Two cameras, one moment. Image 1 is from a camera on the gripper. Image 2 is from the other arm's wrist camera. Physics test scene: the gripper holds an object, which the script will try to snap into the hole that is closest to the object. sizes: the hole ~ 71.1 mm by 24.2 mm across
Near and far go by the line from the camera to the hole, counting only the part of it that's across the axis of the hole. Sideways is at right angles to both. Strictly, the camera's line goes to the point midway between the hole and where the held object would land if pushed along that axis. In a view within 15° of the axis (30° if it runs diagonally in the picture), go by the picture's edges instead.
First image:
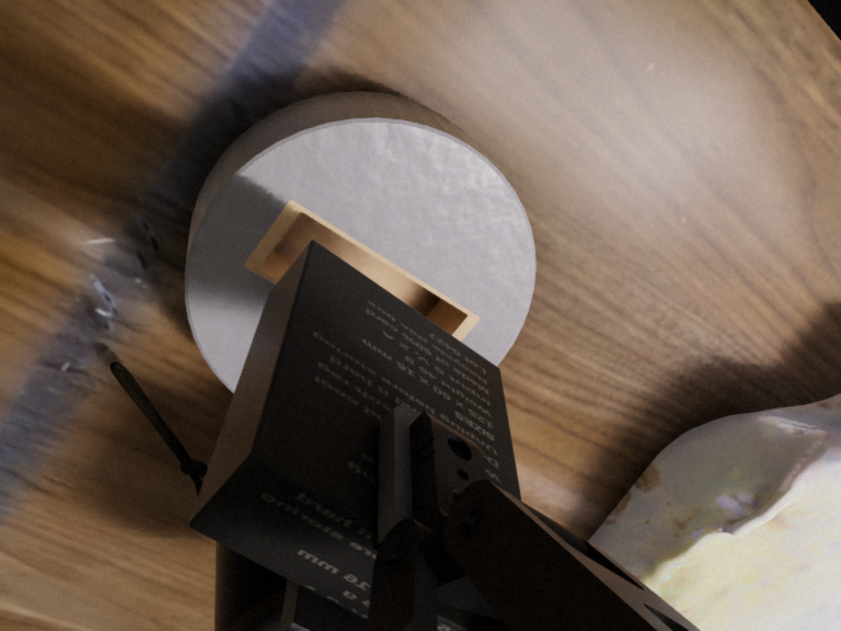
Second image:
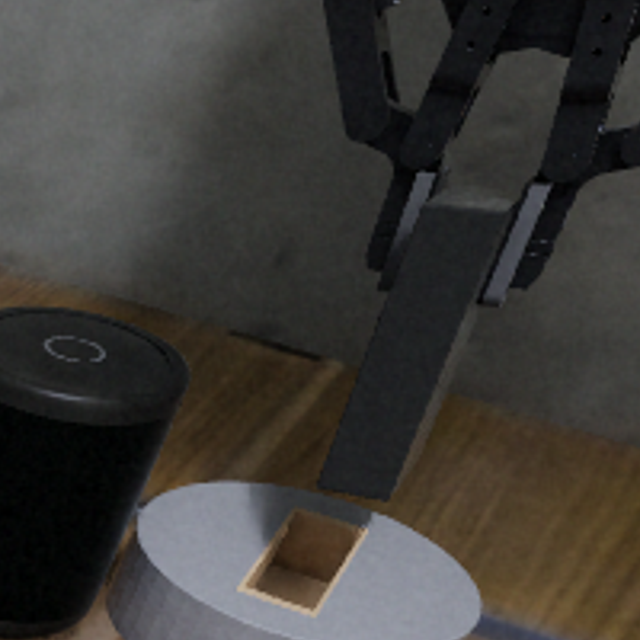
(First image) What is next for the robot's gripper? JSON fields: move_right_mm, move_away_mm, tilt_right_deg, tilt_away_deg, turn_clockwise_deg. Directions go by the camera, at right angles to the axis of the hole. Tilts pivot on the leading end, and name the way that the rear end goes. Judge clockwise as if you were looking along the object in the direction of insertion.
{"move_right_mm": -2.0, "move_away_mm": 5.6, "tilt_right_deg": 11, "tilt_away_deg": 3, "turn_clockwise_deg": 0}

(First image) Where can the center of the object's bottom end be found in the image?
(387,332)

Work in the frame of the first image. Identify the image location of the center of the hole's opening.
(368,293)

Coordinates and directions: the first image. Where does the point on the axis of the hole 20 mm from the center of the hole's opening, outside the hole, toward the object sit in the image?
(377,322)

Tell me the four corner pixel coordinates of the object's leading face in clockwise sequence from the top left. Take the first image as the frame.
(312,237), (501,368), (453,415), (267,294)

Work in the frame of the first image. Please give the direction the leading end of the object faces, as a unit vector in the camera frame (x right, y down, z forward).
[0.00, -0.50, 0.87]

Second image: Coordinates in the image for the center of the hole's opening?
(304,559)

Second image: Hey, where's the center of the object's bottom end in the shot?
(368,473)

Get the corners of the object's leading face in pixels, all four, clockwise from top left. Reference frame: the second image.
(350,447), (419,459), (388,502), (314,488)

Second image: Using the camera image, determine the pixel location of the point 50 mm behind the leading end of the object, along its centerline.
(425,329)

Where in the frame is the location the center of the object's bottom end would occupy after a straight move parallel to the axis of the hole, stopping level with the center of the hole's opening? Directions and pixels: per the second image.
(320,560)

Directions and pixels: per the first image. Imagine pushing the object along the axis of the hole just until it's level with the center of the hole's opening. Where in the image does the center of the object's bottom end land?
(369,277)

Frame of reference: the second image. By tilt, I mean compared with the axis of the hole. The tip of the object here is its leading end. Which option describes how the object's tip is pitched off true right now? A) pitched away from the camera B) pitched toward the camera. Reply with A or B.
B

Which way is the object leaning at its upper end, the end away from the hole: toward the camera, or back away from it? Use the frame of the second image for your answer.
Back away from it

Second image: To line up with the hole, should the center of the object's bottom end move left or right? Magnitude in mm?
left, 5 mm
